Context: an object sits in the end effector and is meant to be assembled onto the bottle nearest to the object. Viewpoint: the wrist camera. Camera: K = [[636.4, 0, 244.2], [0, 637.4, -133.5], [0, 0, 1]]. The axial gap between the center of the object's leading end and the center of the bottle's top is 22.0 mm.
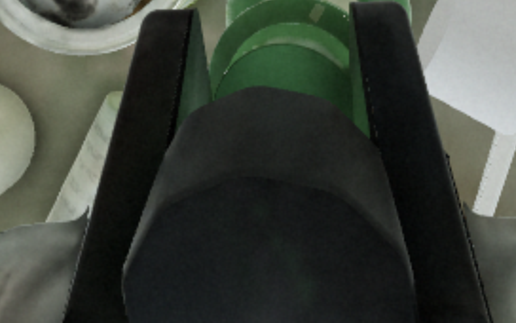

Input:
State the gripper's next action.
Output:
Swing the object's back end 7.2° left and 8.3° towards the camera, pivoting on its leading end. Move the object 1 mm left. Then push it straight on.
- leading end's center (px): (273, 194)
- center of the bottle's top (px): (285, 120)
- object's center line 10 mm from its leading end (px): (268, 270)
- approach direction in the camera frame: [0.16, 0.06, 0.98]
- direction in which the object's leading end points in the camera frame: [0.08, -0.11, 0.99]
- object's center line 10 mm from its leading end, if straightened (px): (258, 249)
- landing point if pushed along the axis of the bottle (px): (293, 119)
